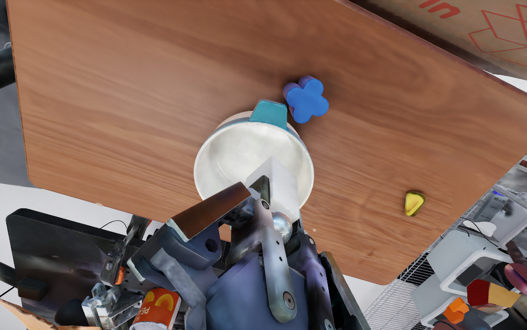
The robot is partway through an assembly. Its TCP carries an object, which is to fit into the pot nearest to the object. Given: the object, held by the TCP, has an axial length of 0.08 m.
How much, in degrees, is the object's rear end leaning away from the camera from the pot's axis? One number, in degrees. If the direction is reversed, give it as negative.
0

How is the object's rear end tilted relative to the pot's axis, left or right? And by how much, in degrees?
0°

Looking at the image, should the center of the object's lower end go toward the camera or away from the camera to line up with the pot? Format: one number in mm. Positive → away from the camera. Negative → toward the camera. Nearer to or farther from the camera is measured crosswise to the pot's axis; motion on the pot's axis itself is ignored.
11.4

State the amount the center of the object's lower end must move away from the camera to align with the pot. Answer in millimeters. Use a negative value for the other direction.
11.4
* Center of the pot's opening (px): (254, 180)
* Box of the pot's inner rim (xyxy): [196, 125, 311, 224]
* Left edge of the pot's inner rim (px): (196, 179)
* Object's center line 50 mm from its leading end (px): (273, 211)
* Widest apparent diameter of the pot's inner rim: 116 px
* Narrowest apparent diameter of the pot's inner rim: 98 px
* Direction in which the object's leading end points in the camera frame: [0.01, -0.46, 0.89]
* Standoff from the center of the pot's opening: 12.1 mm
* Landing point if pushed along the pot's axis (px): (271, 171)
